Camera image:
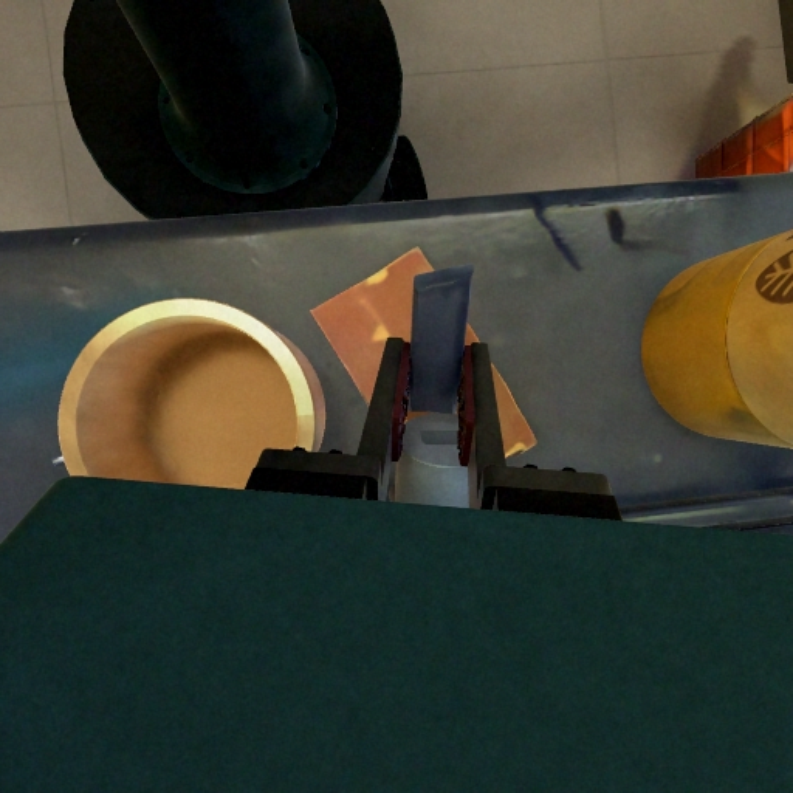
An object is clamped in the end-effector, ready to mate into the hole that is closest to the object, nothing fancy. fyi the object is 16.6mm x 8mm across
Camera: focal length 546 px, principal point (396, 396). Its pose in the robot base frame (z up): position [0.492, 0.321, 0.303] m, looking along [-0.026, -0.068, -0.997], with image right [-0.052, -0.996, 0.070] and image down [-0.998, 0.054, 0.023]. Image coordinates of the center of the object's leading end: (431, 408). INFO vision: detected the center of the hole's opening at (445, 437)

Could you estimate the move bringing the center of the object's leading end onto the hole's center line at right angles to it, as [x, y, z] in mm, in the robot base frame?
[1.0, -6.2, -2.4]
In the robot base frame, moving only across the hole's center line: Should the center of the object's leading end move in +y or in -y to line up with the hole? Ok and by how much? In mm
-y, 6.2 mm
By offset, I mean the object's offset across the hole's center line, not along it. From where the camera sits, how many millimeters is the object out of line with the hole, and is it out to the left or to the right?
5.6 mm, to the left
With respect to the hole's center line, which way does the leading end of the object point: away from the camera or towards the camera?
Away
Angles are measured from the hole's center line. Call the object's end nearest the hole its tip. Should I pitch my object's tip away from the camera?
No.
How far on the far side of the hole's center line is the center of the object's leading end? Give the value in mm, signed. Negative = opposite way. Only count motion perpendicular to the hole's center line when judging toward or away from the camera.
-3.7
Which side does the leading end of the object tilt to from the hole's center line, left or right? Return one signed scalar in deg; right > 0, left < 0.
-1
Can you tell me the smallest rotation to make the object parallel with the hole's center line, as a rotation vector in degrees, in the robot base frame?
[1, 10, -1]
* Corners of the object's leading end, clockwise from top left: (408, 399), (456, 403), (456, 418), (407, 414)
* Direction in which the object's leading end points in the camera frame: [-0.02, 0.78, 0.62]
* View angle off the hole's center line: 57 degrees
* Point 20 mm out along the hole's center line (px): (449, 388)
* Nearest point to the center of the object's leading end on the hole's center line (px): (448, 404)
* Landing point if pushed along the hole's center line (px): (429, 442)
